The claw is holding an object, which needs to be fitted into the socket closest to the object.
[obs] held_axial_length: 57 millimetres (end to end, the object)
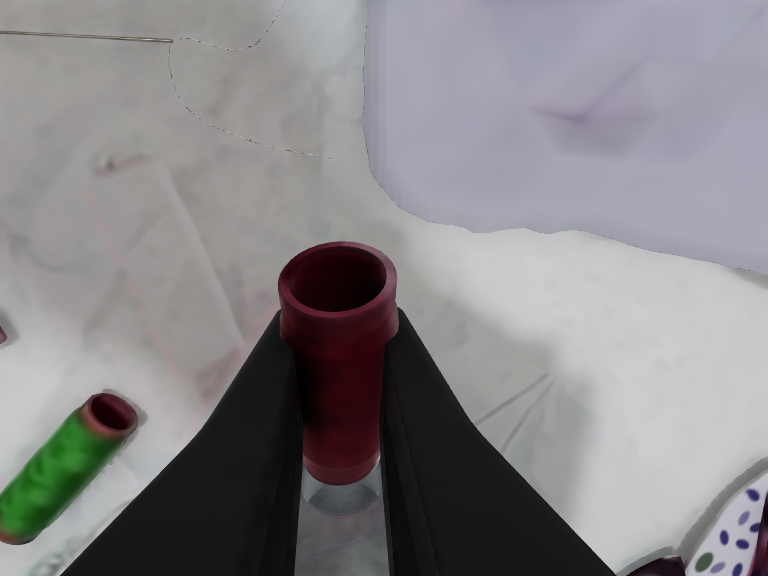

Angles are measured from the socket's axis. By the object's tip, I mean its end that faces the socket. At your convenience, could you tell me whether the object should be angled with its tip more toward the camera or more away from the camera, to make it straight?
Toward
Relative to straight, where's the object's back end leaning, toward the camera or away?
It's leaning toward the camera.
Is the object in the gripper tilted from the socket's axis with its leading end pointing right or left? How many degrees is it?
Right, 1°
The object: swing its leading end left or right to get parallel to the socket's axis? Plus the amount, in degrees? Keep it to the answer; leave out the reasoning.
Left, 1°
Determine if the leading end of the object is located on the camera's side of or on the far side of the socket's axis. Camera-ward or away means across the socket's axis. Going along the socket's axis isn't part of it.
Far side
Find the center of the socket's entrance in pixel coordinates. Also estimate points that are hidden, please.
[343, 478]
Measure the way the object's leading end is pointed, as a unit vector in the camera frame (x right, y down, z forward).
[-0.04, 0.59, 0.81]
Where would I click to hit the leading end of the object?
[342, 454]
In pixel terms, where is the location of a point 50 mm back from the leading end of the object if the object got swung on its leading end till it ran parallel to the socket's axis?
[343, 288]
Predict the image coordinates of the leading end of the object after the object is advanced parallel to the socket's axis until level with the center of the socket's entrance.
[342, 468]
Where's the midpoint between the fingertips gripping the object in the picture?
[340, 334]
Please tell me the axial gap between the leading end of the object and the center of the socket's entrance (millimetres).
6.2 mm
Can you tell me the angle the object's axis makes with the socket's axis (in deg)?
4°
